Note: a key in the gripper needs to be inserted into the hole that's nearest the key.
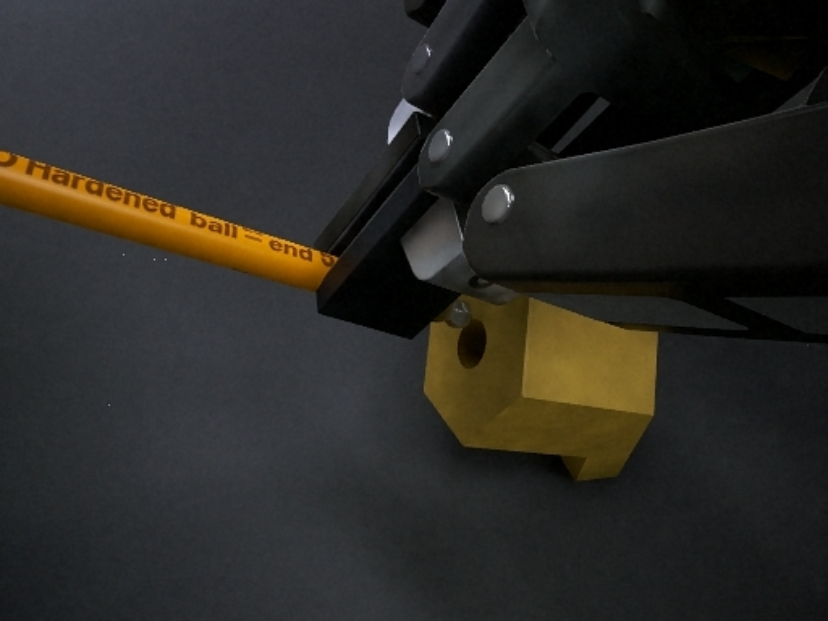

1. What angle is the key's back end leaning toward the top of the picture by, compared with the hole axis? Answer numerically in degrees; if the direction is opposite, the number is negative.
+4
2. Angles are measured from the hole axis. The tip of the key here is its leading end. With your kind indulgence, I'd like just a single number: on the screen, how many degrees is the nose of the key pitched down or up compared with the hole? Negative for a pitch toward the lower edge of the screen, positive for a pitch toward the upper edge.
-4°
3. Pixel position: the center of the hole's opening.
(471, 343)
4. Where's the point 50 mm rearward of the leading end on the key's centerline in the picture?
(246, 251)
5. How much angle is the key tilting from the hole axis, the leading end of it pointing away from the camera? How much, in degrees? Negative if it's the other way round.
+4
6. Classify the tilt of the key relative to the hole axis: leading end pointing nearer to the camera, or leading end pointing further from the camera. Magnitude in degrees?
Further, 4°
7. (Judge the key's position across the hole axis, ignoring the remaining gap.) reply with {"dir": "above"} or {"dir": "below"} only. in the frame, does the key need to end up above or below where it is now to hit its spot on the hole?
{"dir": "below"}
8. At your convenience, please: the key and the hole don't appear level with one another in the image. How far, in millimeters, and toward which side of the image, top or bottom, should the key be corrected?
Toward the bottom, 5.6 mm
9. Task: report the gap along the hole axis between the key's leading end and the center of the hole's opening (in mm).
2.0 mm
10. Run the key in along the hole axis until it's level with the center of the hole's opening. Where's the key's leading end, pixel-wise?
(473, 318)
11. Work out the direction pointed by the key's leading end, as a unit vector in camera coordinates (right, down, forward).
[0.82, 0.24, 0.52]
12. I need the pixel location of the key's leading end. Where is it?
(465, 316)
